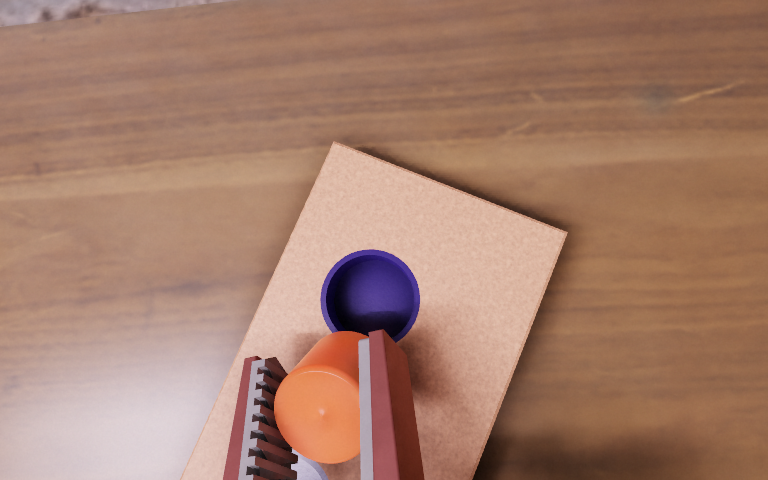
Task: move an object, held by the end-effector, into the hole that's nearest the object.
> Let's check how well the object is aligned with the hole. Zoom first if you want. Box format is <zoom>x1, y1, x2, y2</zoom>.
<zoom>170, 130, 520, 480</zoom>
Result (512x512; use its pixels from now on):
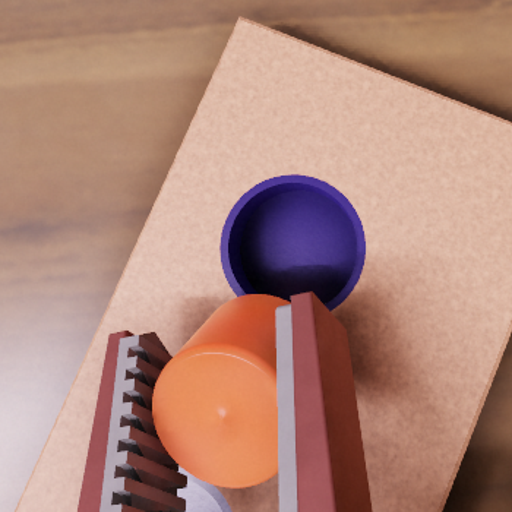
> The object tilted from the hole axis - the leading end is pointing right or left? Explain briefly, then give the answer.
Leading end at (263, 357)
20 mm back along its center line: (230, 406)
If it were straight, that would be at (247, 370)
The difference has a component of 17.0 px left
At about 5.61 px/mm, that's 17.0 / 5.61 = 3.0 mm
Its back end leans asin(3.0 / 20) = 9° that way, so its leading end points right
Final answer: right
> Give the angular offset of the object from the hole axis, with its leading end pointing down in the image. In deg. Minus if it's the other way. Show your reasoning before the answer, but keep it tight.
Leading end at (263, 357)
20 mm back along its center line: (230, 406)
If it were straight, that would be at (247, 370)
The difference has a component of 37.2 px down in the image
At about 5.88 px/mm, that's 37.2 / 5.88 = 6.3 mm
Its back end leans asin(6.3 / 20) = 18° that way, so its leading end points up in the image
Final answer: -18
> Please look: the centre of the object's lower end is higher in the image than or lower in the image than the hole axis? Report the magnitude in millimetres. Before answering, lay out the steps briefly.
Leading end at (263, 357), hole at (292, 247)
Gap along the axis ≈ 5.1 mm
Pushed straight in, it lands at (267, 355)
Its miss has a component of 108.0 px down in the image
Scale that way ≈ 4.79 px/mm
Offset = 108.0 / 4.79 = 22.5 mm
Final answer: lower, 22.5 mm
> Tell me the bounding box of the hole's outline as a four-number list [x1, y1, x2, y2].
[228, 183, 357, 313]
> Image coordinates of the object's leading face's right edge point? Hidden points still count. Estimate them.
(329, 362)
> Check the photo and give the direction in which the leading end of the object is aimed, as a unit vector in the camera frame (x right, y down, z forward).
[0.22, -0.17, 0.96]
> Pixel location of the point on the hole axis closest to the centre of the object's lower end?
(289, 246)
